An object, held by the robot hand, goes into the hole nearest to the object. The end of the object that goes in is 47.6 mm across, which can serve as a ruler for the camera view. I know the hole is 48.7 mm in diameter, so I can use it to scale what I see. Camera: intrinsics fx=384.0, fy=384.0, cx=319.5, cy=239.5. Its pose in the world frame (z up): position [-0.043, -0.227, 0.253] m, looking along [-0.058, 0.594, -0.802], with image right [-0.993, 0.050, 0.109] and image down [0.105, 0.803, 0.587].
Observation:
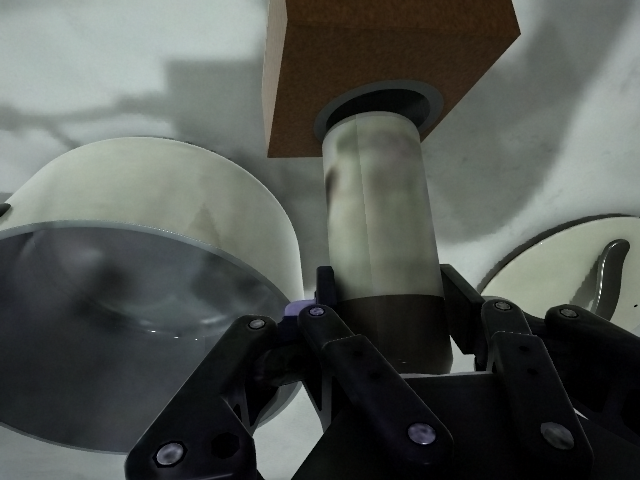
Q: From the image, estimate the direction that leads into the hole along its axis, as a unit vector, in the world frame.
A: [0.00, -0.65, -0.76]
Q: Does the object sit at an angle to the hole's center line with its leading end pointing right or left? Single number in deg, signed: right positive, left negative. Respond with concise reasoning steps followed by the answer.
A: Leading end at [369, 138]
50 mm back along its center line: [377, 235]
If it were straight, that would be at [385, 237]
The difference has a component of 7.2 px left
At about 2.24 px/mm, that's 7.2 / 2.24 = 3.2 mm
Its tail end leans asin(3.2 / 50) = 4° that way, so its leading end points right
Final answer: 4
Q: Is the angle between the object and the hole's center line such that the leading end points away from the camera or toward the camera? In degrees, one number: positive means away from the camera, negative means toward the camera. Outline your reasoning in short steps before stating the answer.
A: If it were straight, the object would be seen about 63° from end-on
It's seen about 58° from end-on
Its tail end leans 63 - 58 = 5° toward the camera, so its leading end points away from the camera
Final answer: 5
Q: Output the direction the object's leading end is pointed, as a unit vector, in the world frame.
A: [-0.08, -0.59, -0.81]
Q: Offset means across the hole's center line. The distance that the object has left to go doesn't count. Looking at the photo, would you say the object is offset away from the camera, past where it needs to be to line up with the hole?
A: Yes
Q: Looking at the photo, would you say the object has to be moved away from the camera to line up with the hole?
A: No
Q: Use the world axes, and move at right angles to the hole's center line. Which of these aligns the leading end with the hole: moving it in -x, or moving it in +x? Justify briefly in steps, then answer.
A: Move right ≈ 4.9 mm, along [-0.97, -0.19, 0.16]
Move away from the camera ≈ -9.3 mm, along [-0.24, 0.74, -0.63]
x: 4.9 × -0.97 + -9.3 × -0.24 = -2.5 mm
Final answer: -x
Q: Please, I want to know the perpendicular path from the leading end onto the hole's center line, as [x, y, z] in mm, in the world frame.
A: [-2.5, -7.8, 6.6]
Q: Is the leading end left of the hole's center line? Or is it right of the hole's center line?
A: Left
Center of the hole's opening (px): [377, 121]
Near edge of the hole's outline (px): [373, 91]
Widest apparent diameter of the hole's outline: 107 px
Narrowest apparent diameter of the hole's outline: 53 px
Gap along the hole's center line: 3.0 mm
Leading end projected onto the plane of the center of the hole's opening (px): [368, 132]
